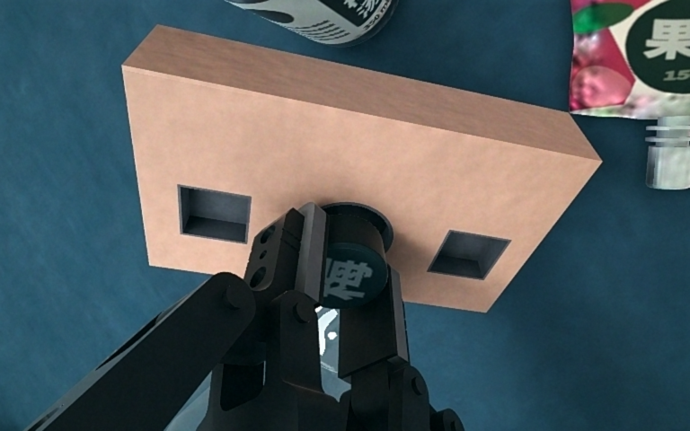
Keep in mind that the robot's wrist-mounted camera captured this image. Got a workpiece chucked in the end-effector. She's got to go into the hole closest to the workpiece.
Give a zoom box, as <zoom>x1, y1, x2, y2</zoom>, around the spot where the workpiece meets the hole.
<zoom>240, 170, 430, 360</zoom>
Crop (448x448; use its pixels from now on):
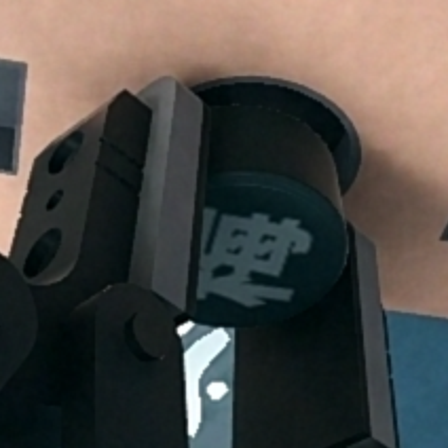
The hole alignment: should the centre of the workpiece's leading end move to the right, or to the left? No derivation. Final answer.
Right
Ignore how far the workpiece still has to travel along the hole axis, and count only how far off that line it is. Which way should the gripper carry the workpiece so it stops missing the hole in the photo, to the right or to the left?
It should carry it to the right.
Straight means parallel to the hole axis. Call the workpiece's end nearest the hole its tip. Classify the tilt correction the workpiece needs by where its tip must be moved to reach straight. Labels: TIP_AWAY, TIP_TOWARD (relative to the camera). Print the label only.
TIP_TOWARD
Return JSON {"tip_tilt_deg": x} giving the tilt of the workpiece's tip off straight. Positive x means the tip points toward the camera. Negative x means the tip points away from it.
{"tip_tilt_deg": -5}
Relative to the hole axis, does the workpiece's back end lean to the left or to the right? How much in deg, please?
Right, 3°
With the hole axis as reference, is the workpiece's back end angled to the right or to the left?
Right
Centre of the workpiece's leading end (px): x=234, y=184
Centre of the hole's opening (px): x=250, y=158
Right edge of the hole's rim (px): x=352, y=160
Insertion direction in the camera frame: [0.01, -0.69, 0.73]
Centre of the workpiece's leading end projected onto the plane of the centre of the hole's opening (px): x=234, y=157
